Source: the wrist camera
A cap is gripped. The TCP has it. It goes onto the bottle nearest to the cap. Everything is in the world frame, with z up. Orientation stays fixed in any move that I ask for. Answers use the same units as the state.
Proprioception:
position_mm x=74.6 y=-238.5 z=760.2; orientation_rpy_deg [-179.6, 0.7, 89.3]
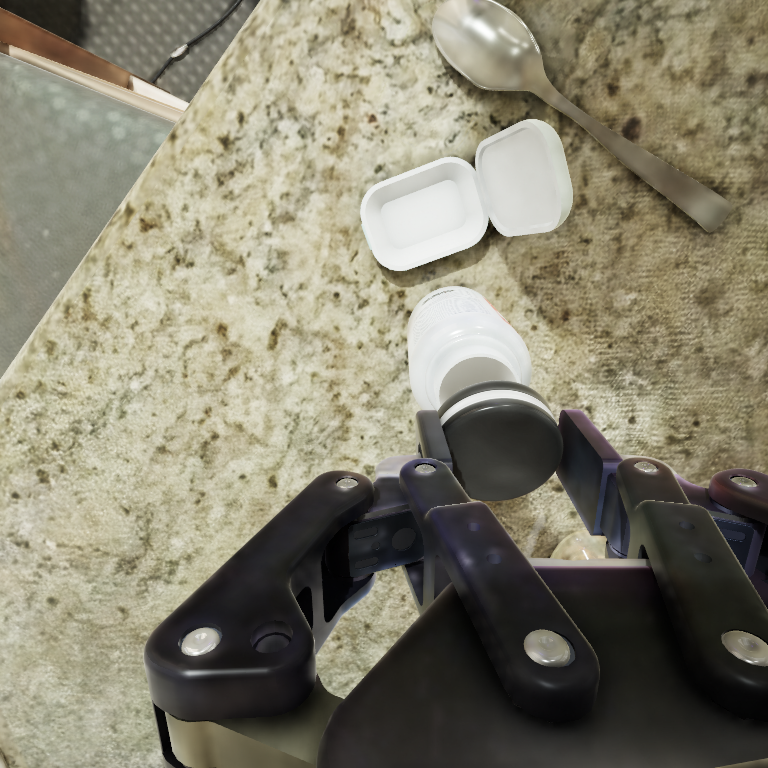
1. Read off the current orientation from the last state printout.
[-179.6, 0.7, 89.3]
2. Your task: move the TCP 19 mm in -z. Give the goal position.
x=74.6 y=-238.5 z=741.2
